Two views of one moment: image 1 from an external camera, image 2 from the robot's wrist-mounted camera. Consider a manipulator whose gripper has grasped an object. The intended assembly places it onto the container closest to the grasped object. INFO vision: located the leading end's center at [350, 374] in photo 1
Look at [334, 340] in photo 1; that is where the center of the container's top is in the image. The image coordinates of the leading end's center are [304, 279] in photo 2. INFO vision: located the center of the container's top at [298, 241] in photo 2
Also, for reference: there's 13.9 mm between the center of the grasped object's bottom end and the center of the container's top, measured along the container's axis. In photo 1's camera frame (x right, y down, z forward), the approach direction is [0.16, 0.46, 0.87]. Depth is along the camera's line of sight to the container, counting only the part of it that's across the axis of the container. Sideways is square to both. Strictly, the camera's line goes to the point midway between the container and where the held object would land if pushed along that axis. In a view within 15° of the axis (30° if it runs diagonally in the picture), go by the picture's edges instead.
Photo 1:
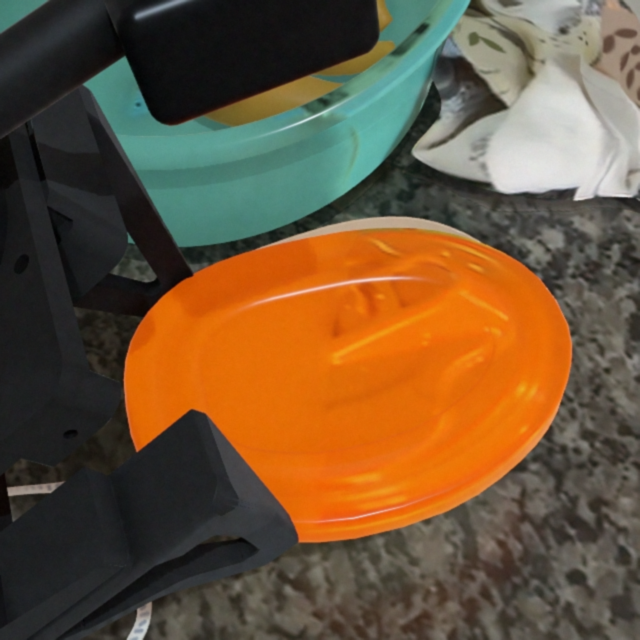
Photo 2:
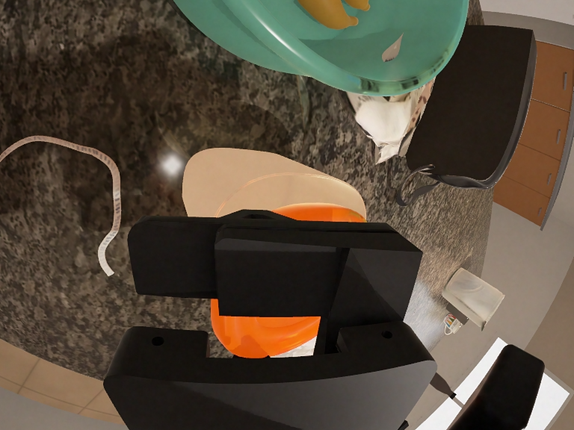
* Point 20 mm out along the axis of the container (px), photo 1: [325, 311]
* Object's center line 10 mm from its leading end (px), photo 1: [350, 354]
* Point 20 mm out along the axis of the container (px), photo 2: [317, 259]
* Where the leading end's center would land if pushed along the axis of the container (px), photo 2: [292, 267]
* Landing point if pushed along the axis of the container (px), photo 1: [356, 392]
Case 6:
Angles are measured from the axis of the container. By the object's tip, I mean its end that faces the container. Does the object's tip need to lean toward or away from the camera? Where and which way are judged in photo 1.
It needs to lean away from the camera.
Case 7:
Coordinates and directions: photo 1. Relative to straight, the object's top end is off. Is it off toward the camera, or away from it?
away
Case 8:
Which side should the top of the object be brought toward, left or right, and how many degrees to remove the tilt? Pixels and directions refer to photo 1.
Left, 9°
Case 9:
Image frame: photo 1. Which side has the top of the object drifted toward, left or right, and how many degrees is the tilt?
Right, 9°
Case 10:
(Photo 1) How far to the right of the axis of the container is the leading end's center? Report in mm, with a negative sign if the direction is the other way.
1.6
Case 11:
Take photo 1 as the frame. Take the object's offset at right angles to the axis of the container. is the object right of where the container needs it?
yes
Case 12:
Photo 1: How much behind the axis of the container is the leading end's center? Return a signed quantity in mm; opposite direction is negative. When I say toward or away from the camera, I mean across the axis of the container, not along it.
-19.7
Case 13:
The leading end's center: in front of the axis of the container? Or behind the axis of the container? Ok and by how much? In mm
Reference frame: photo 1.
In front, 19.7 mm
